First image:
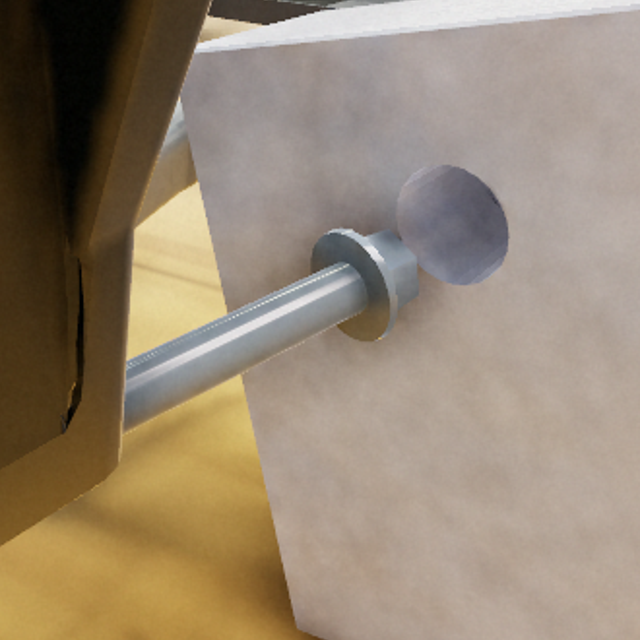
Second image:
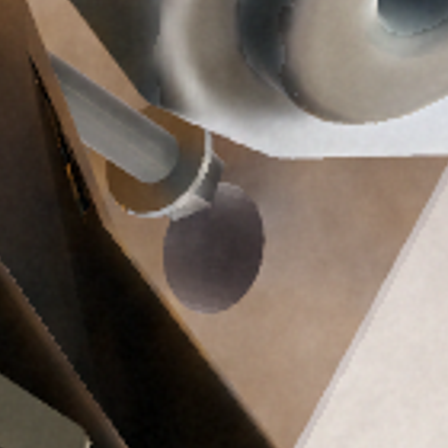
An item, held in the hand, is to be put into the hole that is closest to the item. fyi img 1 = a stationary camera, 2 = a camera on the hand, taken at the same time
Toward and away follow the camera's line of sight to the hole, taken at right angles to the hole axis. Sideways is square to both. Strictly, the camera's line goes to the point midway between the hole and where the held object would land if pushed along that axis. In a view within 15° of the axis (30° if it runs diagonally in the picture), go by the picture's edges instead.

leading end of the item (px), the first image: (396, 264)
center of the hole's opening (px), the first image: (450, 225)
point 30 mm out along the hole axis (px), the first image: (231, 375)
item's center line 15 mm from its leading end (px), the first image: (269, 326)
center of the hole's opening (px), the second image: (212, 247)
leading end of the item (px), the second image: (192, 182)
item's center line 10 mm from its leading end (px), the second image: (129, 139)
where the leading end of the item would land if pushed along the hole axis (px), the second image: (216, 188)
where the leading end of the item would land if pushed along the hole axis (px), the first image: (414, 252)
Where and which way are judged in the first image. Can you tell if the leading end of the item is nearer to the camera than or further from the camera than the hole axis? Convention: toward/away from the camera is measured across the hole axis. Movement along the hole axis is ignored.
further
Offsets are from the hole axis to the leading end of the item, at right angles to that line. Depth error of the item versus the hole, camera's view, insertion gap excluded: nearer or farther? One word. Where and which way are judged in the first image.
farther
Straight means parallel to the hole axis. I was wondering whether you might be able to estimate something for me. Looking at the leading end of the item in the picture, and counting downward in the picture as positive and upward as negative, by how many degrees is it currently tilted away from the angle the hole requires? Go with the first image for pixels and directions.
+7°
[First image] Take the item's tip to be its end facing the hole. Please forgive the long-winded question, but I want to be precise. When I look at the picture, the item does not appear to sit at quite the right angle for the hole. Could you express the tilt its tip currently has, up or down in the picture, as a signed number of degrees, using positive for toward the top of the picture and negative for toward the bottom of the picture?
-7°
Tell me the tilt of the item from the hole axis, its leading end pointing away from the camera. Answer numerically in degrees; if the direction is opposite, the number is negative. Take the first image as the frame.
-11
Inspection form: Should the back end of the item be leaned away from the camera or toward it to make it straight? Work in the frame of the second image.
The back end should be leaned 4° away from the camera.
